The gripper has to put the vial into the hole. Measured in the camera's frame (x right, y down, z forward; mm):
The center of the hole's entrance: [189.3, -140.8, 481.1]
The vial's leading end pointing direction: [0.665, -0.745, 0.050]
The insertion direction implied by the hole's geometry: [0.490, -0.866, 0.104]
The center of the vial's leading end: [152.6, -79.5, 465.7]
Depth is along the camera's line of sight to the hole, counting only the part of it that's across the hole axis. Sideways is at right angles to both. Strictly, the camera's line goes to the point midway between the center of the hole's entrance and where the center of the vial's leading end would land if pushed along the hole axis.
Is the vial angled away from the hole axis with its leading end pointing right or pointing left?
Right
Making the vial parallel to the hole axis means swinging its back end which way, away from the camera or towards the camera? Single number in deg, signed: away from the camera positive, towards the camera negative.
0
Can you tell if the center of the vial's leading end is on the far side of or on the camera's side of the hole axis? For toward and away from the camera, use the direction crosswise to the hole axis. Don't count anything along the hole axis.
Camera's side
